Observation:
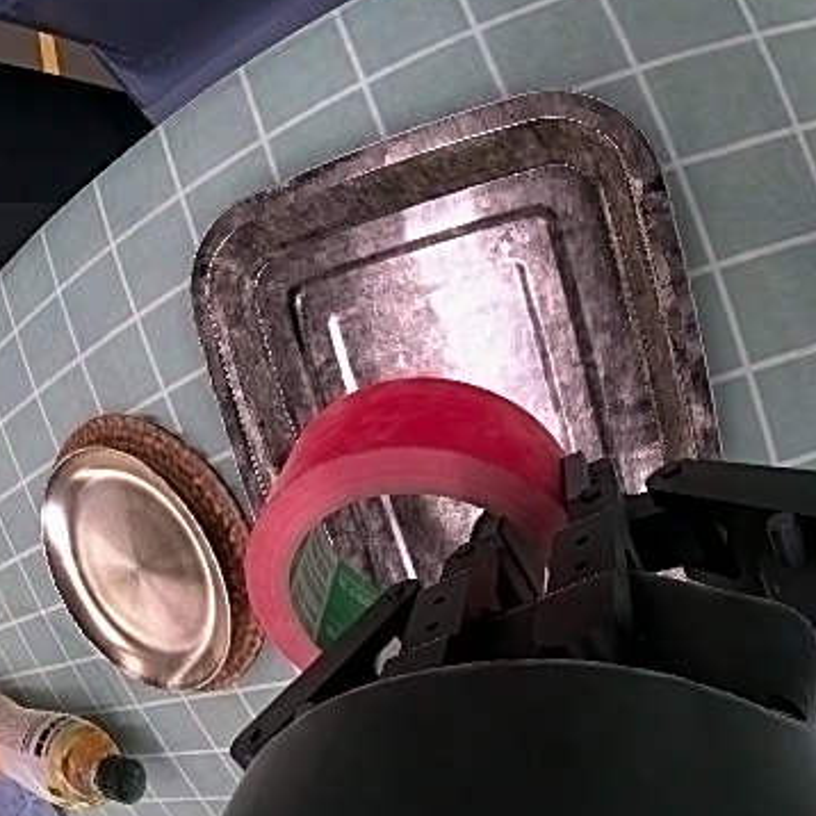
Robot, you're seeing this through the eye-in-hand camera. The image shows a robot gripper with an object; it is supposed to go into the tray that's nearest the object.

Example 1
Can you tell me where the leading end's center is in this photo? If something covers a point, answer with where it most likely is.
x=430, y=518
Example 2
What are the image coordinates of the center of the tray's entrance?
x=462, y=485
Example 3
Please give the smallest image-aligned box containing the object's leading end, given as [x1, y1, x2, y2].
[282, 376, 581, 626]
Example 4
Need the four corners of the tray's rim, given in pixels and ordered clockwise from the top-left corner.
x=195, y=249, x=609, y=101, x=733, y=709, x=372, y=747
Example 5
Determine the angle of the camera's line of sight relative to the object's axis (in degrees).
35°
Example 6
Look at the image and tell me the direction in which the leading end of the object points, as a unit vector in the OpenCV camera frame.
[-0.06, -0.52, 0.85]
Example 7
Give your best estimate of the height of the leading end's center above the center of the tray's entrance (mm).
22.6 mm
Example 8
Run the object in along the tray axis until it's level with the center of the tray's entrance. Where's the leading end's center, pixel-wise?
x=448, y=496
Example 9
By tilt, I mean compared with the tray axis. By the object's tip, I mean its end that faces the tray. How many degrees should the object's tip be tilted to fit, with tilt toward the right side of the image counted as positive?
12°
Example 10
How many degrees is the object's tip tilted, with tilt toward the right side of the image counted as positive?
-12°
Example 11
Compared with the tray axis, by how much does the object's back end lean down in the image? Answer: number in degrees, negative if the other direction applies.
14
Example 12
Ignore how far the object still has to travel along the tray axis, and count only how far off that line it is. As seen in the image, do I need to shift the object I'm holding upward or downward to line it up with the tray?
upward
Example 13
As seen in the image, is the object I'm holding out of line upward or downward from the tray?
downward
